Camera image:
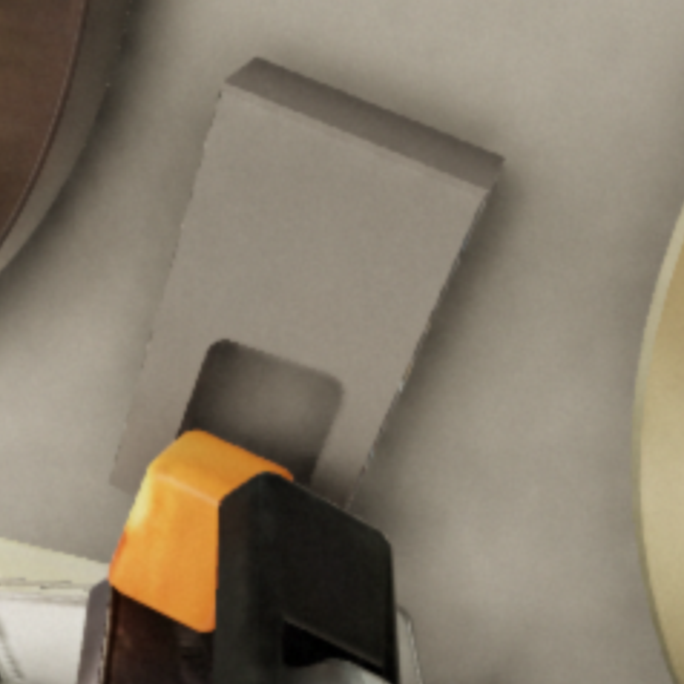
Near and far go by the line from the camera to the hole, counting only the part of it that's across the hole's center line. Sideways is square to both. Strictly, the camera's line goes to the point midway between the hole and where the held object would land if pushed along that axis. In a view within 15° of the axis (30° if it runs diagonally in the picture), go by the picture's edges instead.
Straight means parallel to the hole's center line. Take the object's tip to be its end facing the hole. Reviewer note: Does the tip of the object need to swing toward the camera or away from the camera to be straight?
The tip needs to swing 4° toward the camera.

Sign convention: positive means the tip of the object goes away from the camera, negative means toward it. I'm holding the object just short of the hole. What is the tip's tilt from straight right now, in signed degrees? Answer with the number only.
4

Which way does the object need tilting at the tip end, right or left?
Left

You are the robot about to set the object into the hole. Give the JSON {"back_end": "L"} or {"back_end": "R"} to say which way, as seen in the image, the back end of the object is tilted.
{"back_end": "L"}

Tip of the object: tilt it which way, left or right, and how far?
9° to the left

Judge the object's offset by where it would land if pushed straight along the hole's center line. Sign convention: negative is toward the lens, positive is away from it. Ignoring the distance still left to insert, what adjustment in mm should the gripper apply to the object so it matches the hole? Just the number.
-11.2

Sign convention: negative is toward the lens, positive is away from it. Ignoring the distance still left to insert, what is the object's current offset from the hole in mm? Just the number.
11.2

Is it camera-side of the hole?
No.
